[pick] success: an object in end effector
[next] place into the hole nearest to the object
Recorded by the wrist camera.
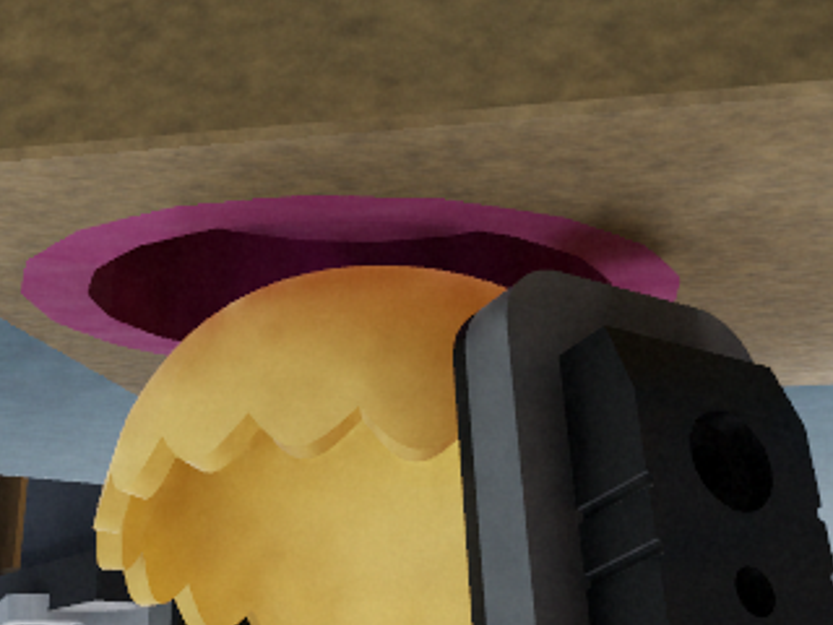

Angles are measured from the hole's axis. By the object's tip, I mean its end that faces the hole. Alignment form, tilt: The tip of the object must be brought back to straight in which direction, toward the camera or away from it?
The tip must be brought back 15° toward the camera.

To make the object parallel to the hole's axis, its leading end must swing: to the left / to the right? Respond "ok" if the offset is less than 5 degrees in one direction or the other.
ok

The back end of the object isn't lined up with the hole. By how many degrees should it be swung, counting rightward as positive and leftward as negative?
+4°
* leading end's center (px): (402, 342)
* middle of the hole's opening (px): (349, 300)
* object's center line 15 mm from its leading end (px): (391, 509)
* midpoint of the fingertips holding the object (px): (418, 496)
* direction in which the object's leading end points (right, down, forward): [0.08, -0.76, 0.65]
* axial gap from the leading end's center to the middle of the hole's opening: 3.7 mm
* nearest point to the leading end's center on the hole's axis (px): (349, 342)
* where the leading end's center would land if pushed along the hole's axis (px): (402, 300)
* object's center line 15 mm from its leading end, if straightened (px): (403, 523)
